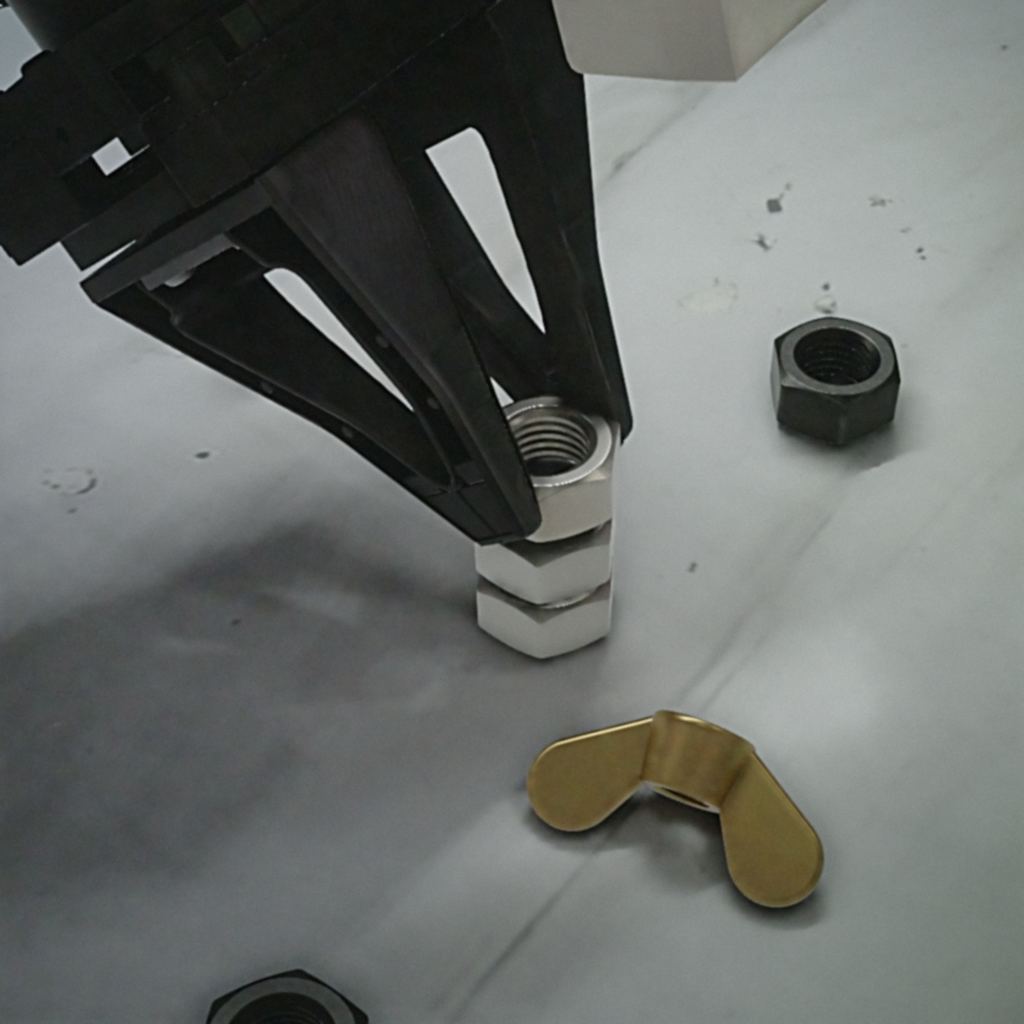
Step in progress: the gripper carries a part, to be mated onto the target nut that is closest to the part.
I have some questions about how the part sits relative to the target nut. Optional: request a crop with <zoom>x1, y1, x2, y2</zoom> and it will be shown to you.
<zoom>450, 360, 700, 610</zoom>
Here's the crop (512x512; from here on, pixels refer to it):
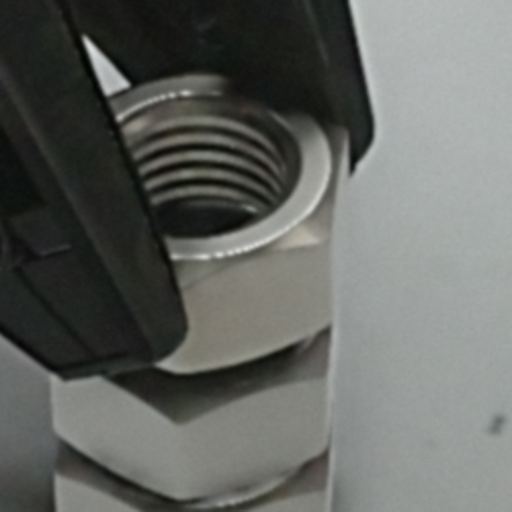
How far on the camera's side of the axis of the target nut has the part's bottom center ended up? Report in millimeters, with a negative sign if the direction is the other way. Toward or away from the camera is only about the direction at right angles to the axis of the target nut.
0
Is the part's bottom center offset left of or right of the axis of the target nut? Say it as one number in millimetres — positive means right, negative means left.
0
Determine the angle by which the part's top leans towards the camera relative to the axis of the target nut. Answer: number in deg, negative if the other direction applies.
-1
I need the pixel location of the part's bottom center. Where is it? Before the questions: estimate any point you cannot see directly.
(203, 269)
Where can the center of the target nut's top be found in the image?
(198, 295)
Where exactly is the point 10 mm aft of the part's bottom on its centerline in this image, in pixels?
(197, 182)
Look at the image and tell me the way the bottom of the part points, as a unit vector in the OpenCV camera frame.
[0.06, 0.70, 0.71]
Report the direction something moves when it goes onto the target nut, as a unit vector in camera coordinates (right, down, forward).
[0.02, 0.69, 0.72]
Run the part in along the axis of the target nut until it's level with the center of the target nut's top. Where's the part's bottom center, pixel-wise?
(203, 296)
